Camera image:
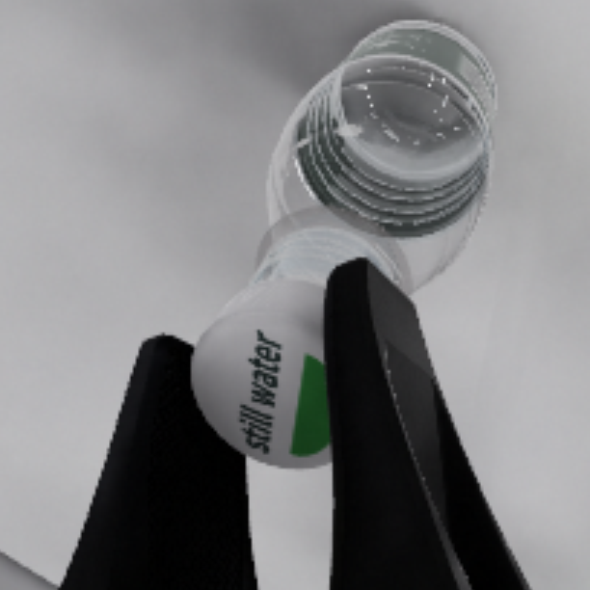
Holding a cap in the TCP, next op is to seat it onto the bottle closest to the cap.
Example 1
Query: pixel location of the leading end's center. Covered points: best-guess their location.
(298, 360)
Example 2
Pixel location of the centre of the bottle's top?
(309, 329)
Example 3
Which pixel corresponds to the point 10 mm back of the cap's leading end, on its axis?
(277, 391)
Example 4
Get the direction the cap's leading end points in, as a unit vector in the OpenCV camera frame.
[0.35, -0.50, 0.79]
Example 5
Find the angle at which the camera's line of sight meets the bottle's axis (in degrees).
37.7 degrees
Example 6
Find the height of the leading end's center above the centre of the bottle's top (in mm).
6 mm
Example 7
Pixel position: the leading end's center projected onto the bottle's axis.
(299, 349)
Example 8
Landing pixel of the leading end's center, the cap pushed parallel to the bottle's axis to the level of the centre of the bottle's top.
(307, 339)
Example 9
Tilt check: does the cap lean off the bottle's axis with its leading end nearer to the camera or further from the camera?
Further
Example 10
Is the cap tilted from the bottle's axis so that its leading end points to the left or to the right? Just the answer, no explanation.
Right
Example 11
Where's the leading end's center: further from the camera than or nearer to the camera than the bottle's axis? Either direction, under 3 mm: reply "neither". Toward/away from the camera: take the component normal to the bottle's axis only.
neither
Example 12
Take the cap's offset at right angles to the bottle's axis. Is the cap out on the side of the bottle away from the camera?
Yes
